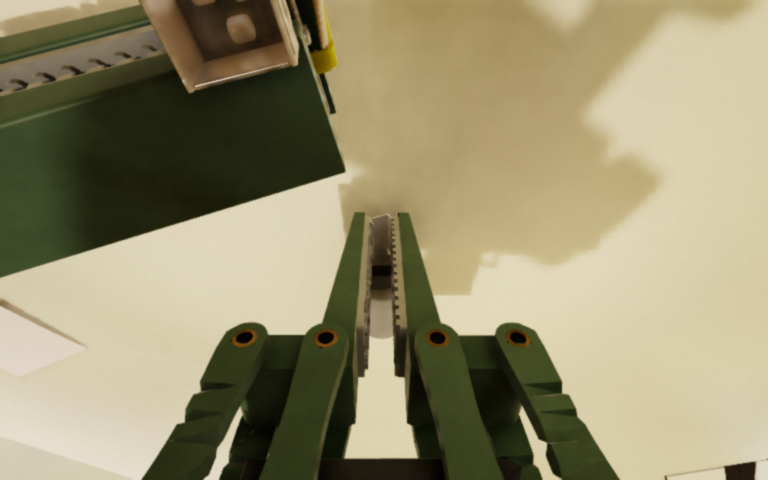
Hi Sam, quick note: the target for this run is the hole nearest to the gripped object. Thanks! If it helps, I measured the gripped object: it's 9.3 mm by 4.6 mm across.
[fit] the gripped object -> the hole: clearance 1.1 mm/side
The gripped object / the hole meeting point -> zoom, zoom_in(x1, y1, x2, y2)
zoom_in(320, 220, 420, 320)
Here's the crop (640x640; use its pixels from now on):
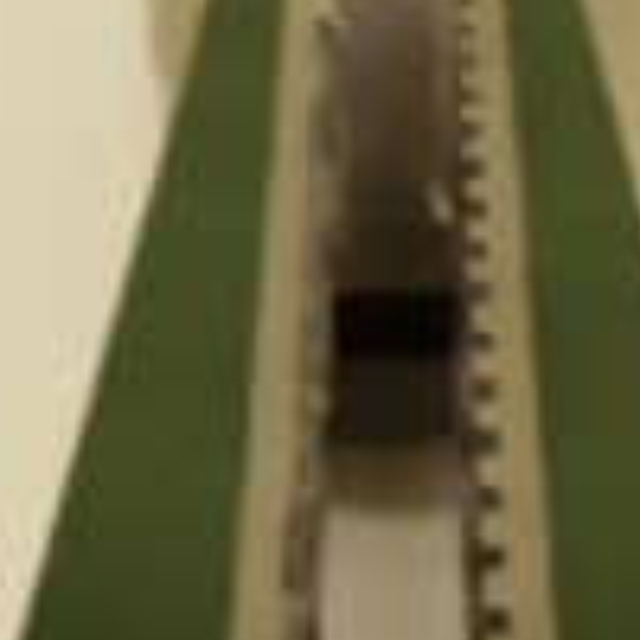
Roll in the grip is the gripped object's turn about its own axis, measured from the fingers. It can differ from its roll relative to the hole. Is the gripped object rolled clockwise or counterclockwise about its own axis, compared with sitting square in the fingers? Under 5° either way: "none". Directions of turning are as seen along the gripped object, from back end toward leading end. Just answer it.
counterclockwise
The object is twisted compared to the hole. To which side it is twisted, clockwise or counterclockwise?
Counterclockwise
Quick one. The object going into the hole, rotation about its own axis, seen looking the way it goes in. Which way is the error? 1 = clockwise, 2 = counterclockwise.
2
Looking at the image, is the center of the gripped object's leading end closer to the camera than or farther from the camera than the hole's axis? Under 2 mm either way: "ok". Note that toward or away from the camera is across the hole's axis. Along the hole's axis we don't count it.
farther
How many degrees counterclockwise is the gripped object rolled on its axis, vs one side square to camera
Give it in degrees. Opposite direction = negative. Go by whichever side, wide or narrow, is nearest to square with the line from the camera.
23
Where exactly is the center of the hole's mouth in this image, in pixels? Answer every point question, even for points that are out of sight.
(383, 325)
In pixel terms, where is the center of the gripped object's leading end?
(388, 211)
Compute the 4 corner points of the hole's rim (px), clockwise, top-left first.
(303, 293), (464, 289), (466, 358), (300, 362)
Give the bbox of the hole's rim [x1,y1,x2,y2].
[300, 289, 466, 362]
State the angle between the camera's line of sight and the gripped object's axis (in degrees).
49
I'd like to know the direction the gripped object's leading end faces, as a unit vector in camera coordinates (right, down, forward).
[-0.01, 0.77, 0.63]
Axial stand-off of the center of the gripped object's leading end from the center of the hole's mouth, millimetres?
3.3 mm
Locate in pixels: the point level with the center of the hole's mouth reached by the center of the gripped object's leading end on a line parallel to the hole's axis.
(390, 245)
